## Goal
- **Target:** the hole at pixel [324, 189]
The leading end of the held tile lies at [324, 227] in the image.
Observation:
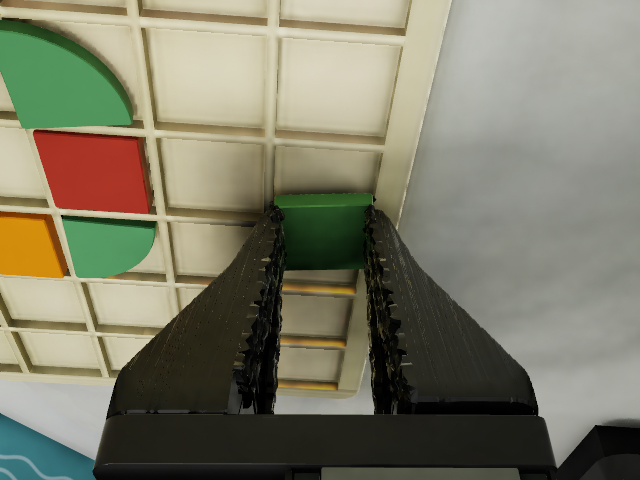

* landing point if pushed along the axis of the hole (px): [324, 223]
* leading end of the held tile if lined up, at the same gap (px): [324, 193]
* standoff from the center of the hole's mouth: 1.4 mm
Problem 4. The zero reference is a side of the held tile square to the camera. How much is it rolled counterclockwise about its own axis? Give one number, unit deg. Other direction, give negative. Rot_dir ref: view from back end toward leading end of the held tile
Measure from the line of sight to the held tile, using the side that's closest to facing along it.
2
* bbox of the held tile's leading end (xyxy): [274, 192, 372, 259]
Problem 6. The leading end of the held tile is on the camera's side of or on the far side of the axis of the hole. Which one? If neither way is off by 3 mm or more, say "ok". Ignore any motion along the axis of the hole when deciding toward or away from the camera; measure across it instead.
far side
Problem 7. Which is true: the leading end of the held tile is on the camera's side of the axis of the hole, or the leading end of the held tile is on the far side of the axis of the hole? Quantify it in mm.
far side, 12.9 mm
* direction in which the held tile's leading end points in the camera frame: [0.00, -0.73, 0.68]
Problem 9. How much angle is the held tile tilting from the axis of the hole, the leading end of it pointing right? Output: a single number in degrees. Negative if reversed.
-1
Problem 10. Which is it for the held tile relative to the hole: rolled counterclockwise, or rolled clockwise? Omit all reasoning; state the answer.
counterclockwise
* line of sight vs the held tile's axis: 46°
